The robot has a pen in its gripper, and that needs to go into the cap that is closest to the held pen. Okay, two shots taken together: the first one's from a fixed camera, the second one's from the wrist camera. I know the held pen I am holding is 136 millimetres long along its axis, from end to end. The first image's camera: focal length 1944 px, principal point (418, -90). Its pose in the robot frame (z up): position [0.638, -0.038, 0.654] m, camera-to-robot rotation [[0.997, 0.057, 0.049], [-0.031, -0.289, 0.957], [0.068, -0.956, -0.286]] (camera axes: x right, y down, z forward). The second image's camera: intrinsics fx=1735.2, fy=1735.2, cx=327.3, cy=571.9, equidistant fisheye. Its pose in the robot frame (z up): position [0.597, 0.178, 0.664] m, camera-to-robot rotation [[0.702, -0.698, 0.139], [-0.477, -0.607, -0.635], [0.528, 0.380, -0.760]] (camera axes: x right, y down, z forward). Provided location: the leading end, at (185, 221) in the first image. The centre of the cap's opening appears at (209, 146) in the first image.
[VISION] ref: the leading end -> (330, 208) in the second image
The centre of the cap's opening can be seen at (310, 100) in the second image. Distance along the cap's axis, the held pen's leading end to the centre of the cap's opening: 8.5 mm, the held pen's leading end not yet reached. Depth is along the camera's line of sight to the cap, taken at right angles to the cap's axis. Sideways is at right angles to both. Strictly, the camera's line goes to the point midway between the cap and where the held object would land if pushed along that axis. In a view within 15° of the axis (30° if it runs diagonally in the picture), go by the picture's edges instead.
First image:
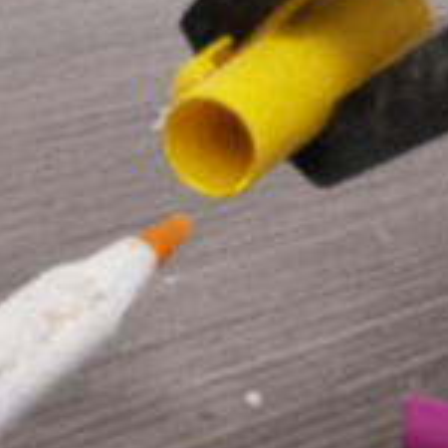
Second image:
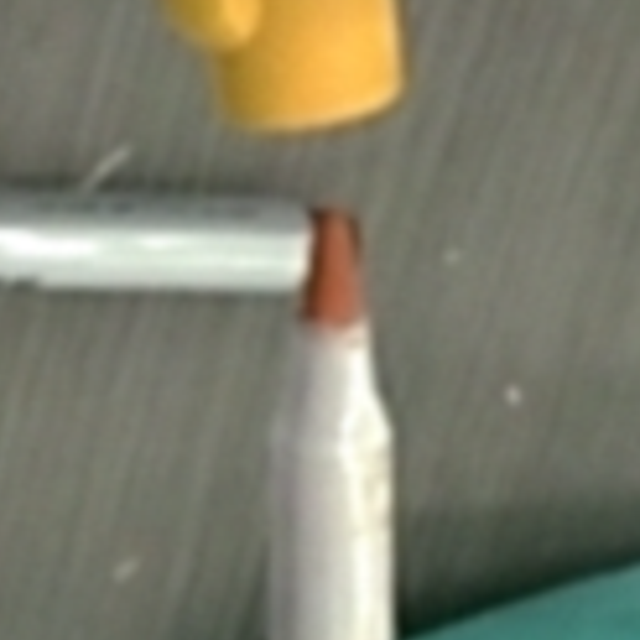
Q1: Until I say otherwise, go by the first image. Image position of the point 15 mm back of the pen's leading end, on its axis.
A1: (84, 302)

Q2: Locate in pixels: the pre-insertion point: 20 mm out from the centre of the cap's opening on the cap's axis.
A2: (97, 231)

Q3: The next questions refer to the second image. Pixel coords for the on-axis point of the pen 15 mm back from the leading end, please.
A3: (330, 418)

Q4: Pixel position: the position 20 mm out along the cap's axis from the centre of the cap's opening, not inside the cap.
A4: (355, 402)

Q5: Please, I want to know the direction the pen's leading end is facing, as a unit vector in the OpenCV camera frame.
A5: [0.00, -0.83, -0.56]

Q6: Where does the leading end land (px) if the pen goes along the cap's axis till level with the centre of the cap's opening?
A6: (311, 79)

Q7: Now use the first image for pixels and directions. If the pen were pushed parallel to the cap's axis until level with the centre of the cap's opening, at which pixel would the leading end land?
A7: (229, 186)

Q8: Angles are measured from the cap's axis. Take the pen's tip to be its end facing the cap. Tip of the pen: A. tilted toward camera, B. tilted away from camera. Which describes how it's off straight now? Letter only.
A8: A

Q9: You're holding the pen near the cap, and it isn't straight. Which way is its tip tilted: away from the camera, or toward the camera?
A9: toward

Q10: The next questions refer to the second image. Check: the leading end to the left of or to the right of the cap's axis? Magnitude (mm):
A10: 0 mm

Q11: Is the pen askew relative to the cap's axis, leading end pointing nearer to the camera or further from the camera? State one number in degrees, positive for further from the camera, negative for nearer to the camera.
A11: -2.1

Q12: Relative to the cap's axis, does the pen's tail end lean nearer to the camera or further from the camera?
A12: Further
